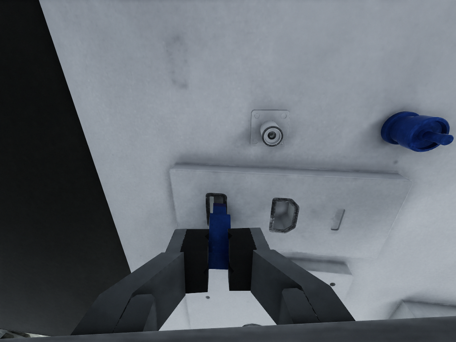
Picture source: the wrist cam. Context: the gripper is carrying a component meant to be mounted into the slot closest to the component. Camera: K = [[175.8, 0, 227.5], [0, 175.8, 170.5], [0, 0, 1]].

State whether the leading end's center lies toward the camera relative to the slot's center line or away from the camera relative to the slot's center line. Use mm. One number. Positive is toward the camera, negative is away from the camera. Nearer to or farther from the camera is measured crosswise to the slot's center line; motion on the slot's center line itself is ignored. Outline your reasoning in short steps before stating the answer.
Leading end at (217, 216), slot at (216, 211)
Gap along the axis ≈ 4.8 mm
Pushed straight in, it lands at (219, 211)
Its miss has a component of 0.7 px toward the camera
Scale that way ≈ 1.43 px/mm
Offset = 0.7 / 1.43 = 0.5 mm
=> 0.5

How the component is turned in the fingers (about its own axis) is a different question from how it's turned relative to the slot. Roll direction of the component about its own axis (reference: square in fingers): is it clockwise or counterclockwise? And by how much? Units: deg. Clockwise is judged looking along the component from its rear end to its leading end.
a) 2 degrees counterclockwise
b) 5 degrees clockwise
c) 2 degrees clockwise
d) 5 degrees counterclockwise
b

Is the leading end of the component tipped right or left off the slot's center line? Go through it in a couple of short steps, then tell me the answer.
Leading end at (217, 216)
20 mm back along its center line: (218, 247)
If it were straight, that would be at (210, 246)
The difference has a component of 8.0 px right
At about 2.29 px/mm, that's 8.0 / 2.29 = 3.5 mm
Its rear end leans asin(3.5 / 20) = 10° that way, so its leading end points left
=> Left

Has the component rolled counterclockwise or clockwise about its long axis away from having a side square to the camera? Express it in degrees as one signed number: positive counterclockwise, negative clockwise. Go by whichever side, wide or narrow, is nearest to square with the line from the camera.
-6

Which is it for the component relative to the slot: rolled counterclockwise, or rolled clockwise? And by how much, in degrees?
Clockwise, 8 degrees

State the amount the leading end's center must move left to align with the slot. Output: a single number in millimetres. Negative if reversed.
1.4

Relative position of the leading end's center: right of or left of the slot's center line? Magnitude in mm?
Right, 1.4 mm

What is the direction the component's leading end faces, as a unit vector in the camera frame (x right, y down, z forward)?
[-0.06, -0.44, 0.90]

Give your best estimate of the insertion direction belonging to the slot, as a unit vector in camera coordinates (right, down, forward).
[0.12, -0.41, 0.91]

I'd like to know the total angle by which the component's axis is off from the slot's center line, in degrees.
10 degrees
